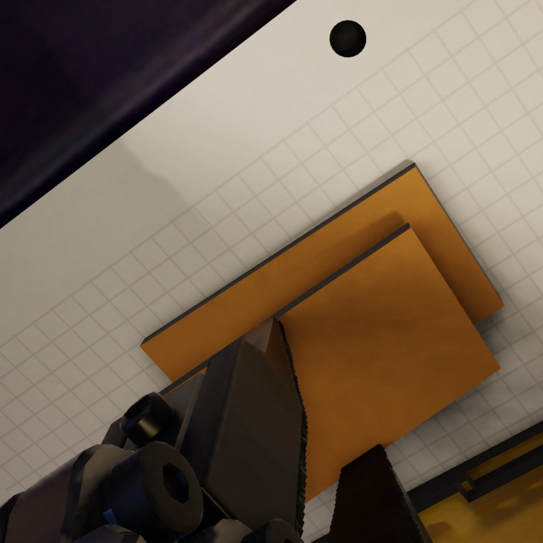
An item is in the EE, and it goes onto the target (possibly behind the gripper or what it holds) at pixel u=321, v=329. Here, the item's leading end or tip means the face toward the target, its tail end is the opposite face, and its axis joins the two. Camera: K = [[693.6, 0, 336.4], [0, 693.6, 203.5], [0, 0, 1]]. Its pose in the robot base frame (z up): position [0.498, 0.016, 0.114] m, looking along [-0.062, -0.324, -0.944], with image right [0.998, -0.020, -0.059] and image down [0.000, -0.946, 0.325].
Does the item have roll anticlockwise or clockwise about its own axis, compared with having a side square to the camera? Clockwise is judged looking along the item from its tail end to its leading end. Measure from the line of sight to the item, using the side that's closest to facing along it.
Anticlockwise
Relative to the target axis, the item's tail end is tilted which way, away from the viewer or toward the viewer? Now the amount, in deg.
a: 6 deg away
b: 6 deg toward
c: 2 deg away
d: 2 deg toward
b
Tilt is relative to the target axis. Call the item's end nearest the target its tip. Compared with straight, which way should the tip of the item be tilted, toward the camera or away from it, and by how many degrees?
Toward the camera, 6°
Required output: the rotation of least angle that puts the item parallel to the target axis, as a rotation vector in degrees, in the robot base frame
[4, -7, 0]
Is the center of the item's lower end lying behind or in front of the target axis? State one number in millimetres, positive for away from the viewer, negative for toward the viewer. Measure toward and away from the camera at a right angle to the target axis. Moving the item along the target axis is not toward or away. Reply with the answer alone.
9
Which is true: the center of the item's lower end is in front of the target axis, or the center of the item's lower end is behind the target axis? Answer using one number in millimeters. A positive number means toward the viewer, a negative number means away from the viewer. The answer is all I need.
-9
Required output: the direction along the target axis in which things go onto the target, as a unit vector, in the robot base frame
[0.00, 0.00, -1.00]
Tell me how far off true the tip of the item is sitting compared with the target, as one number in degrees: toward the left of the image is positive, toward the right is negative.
6°
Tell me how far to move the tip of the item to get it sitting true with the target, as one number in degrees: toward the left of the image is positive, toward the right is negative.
-6°
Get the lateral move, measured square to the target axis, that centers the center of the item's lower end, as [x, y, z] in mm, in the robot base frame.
[1.3, 8.7, 0.0]
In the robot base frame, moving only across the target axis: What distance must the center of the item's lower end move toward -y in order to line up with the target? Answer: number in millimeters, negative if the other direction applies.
-9
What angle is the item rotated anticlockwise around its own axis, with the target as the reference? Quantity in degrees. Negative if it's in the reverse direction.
-1
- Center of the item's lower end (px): x=312, y=393
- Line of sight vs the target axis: 30 deg
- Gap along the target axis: 7 mm
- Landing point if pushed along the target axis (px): x=315, y=370
